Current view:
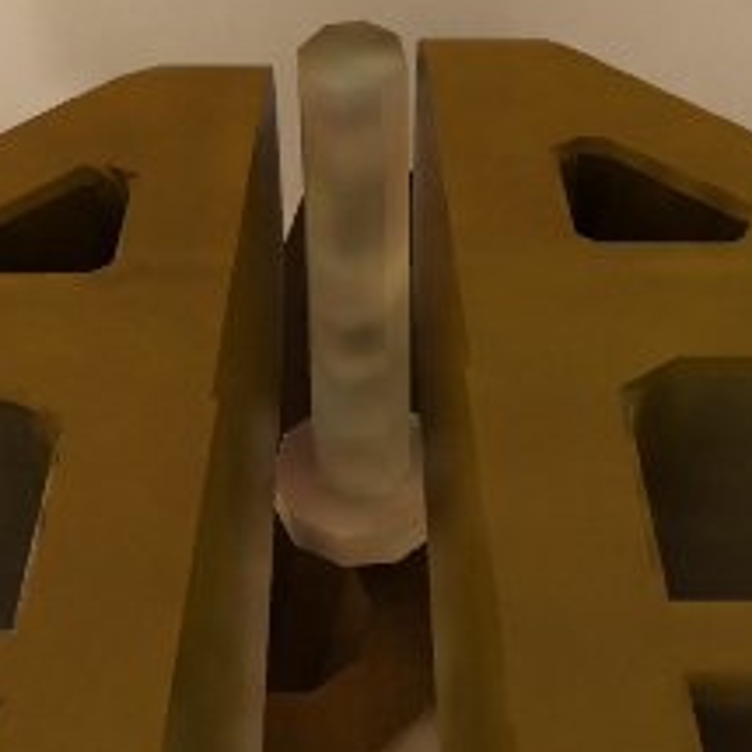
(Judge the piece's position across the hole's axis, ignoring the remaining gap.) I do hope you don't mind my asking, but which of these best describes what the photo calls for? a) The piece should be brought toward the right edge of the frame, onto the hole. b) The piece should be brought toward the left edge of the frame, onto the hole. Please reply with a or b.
b
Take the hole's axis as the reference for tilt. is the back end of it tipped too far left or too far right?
left
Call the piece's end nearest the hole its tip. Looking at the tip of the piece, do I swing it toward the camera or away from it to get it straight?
Away
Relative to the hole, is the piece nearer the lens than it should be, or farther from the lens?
Farther
